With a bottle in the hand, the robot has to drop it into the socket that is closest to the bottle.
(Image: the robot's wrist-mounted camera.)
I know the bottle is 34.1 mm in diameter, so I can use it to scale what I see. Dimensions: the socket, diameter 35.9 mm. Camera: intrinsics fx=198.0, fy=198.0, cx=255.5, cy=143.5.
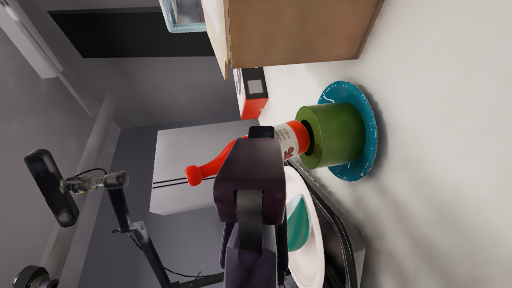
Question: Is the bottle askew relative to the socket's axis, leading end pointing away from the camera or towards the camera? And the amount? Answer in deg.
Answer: Away, 10°

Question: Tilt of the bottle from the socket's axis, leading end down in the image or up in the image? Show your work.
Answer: Leading end at (300, 135)
50 mm back along its center line: (254, 152)
If it were straight, that would be at (249, 142)
The difference has a component of 10.4 px down in the image
At about 1.1 px/mm, that's 10.4 / 1.1 = 9.5 mm
Its rear end leans asin(9.5 / 50) = 11° that way, so its leading end points up in the image
Final answer: Up

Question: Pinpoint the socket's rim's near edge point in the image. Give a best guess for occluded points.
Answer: (314, 137)

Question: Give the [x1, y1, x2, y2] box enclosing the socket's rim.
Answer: [298, 119, 314, 156]

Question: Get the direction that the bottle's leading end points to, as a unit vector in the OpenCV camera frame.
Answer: [0.89, -0.32, 0.33]

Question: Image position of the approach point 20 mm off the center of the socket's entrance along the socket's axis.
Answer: (286, 140)

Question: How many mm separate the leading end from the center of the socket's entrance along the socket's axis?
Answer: 4.7 mm

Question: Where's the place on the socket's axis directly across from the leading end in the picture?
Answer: (301, 138)

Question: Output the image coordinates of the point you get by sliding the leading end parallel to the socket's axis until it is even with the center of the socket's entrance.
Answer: (304, 134)
